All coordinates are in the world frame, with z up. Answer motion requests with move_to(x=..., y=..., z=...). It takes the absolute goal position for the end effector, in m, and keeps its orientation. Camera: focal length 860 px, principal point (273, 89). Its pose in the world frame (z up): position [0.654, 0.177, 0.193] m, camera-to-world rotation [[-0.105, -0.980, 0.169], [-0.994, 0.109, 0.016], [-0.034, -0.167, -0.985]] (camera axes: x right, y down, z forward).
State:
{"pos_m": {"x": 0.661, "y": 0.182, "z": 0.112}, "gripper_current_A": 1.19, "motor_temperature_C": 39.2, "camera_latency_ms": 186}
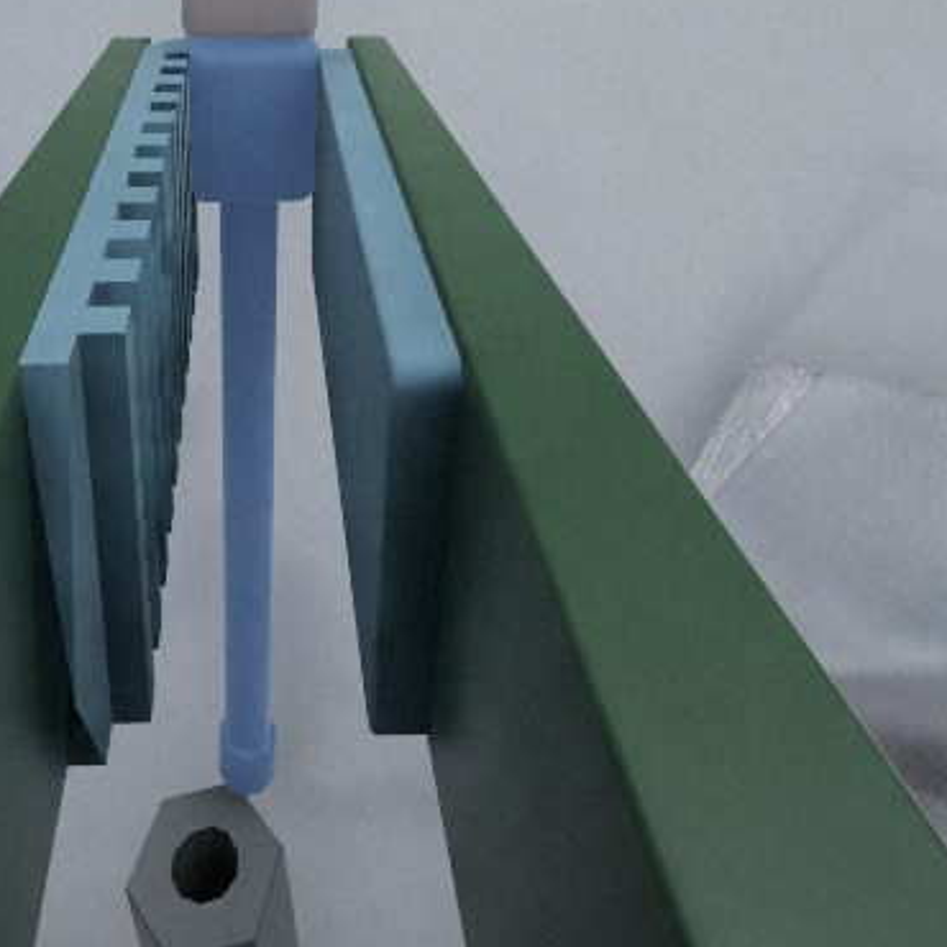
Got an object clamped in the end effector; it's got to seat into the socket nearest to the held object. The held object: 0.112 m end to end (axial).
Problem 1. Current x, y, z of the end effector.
{"x": 0.661, "y": 0.182, "z": 0.112}
